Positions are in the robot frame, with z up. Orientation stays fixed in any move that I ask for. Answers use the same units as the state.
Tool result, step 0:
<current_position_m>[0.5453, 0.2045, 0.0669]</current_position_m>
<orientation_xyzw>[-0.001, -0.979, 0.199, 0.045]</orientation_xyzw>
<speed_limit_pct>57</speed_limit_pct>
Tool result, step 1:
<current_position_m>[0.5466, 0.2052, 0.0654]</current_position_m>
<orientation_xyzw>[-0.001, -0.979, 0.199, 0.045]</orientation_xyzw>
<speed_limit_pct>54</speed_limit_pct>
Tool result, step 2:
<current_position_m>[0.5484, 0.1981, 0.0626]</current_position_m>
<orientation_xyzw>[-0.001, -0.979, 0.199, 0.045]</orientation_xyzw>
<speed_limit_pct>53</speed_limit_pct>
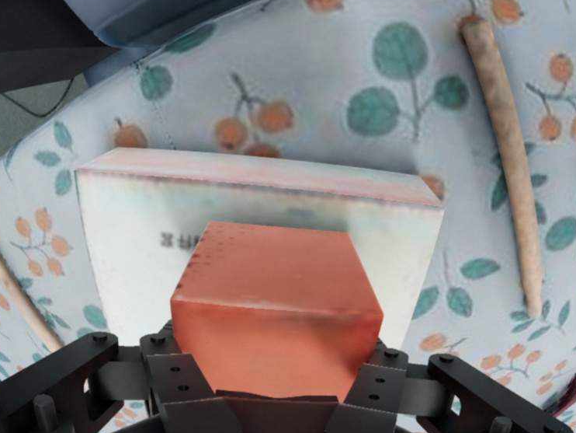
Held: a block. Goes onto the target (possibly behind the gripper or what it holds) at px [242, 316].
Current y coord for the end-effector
0.1981 m
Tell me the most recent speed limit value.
53%
